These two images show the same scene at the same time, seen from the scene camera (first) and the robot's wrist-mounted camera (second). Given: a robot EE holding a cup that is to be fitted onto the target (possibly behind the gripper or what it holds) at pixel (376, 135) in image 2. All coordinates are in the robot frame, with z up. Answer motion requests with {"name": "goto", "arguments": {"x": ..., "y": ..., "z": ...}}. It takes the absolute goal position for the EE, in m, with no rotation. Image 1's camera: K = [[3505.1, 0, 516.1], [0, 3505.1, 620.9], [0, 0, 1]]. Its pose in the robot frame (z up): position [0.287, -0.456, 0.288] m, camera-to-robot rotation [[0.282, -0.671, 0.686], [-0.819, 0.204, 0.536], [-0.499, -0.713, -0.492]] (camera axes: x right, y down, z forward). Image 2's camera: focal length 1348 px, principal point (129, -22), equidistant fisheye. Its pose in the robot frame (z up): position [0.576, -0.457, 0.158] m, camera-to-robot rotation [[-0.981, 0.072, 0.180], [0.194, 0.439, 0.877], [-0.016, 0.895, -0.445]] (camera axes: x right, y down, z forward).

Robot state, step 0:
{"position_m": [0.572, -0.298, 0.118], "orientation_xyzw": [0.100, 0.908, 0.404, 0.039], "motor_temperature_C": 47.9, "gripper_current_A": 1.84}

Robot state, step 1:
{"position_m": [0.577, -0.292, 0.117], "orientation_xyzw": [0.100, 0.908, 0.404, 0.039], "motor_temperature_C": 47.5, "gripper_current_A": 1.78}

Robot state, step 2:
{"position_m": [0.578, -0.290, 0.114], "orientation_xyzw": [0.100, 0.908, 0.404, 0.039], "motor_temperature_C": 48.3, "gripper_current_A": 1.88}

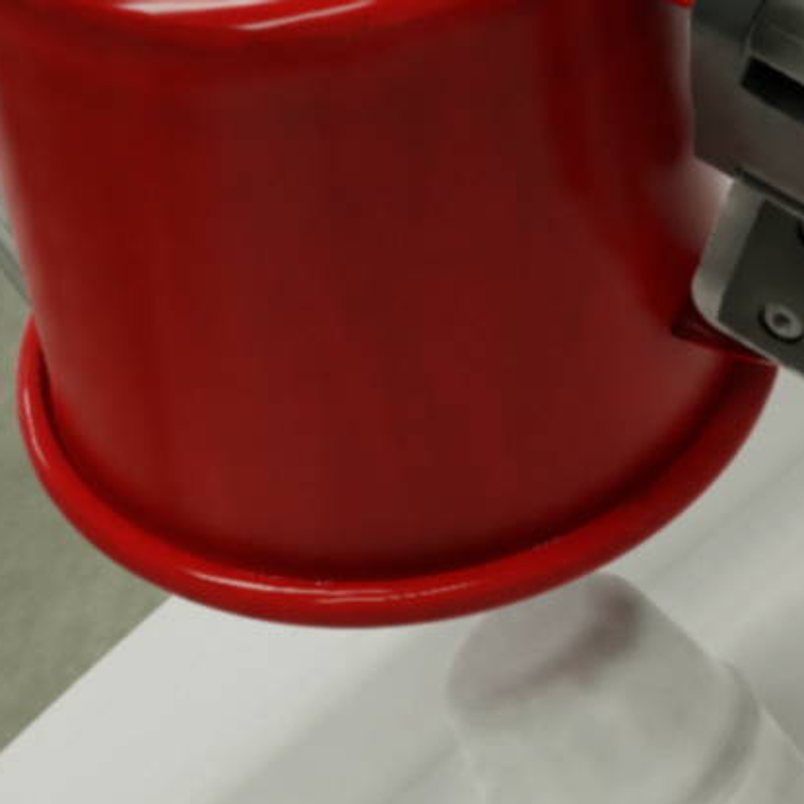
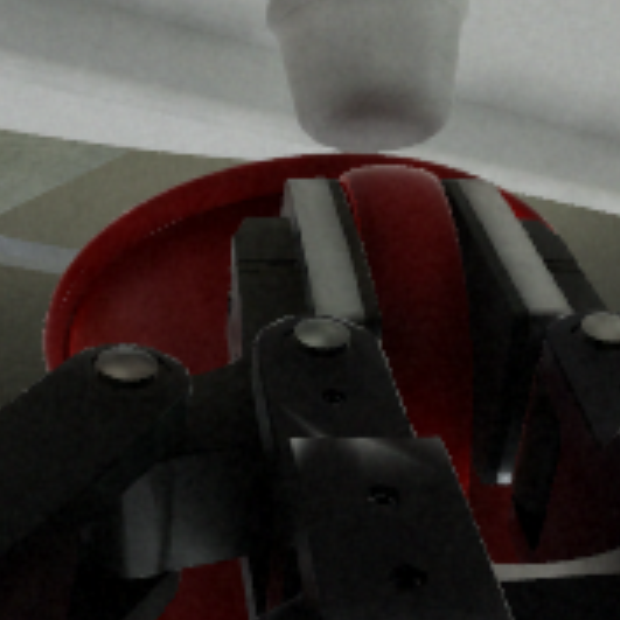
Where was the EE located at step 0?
[0.572, -0.298, 0.118]

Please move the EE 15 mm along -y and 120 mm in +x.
{"name": "goto", "arguments": {"x": 0.698, "y": -0.305, "z": 0.114}}

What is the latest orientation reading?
[0.100, 0.908, 0.404, 0.039]
